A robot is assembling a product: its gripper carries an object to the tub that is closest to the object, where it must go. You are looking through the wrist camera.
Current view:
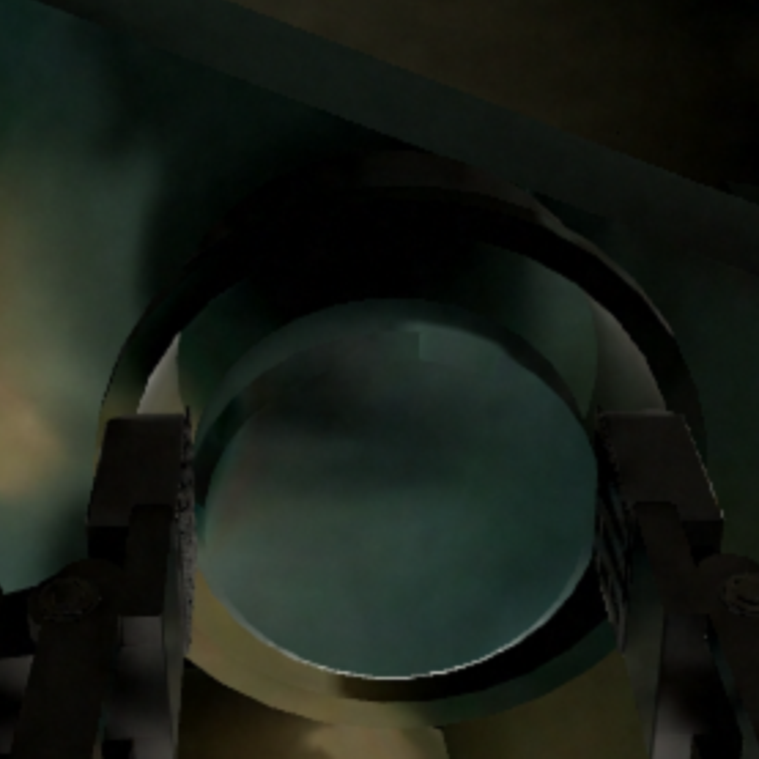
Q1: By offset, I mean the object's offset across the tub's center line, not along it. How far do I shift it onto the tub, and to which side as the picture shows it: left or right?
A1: 1.1 mm to the right
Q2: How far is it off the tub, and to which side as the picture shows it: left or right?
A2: 1.1 mm to the left
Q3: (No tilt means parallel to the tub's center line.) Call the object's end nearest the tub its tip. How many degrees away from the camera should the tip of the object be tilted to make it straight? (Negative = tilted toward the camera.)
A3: 2°
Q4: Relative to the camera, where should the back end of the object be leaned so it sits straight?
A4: Toward the camera
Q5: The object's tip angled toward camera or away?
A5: toward
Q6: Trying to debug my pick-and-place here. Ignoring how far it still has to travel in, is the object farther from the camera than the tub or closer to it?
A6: Closer
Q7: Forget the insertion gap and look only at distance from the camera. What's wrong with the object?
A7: Too close to the camera.
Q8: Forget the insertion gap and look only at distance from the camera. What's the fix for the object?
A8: Move it away from the camera.
